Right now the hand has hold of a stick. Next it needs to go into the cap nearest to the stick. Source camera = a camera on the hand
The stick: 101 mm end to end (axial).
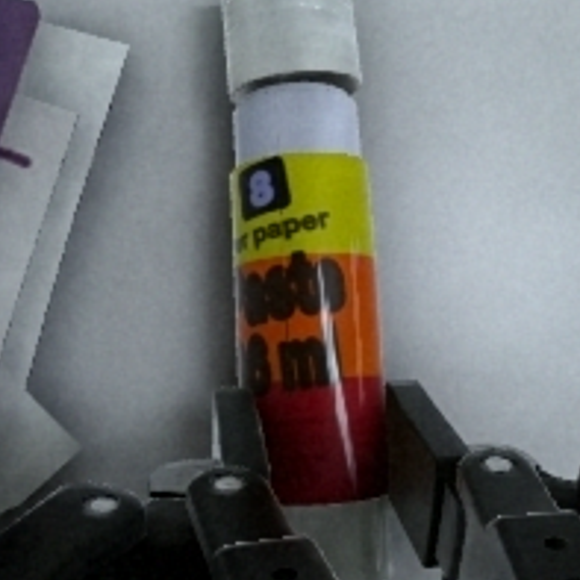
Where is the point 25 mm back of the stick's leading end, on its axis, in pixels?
(301, 213)
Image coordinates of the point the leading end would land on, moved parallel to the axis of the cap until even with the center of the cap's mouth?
(293, 95)
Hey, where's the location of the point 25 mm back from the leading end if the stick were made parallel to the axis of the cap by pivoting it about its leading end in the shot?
(304, 214)
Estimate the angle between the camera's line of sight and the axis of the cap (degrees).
72°
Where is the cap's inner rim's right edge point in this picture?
(357, 87)
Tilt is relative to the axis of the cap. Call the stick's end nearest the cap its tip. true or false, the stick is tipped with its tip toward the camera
false
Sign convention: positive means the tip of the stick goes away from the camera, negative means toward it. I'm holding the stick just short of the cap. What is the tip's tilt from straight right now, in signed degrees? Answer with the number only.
3
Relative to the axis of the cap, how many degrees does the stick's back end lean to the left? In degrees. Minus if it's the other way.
1
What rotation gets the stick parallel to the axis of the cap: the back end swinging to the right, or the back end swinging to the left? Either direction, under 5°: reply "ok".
ok
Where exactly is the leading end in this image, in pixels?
(294, 101)
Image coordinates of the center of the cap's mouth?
(295, 93)
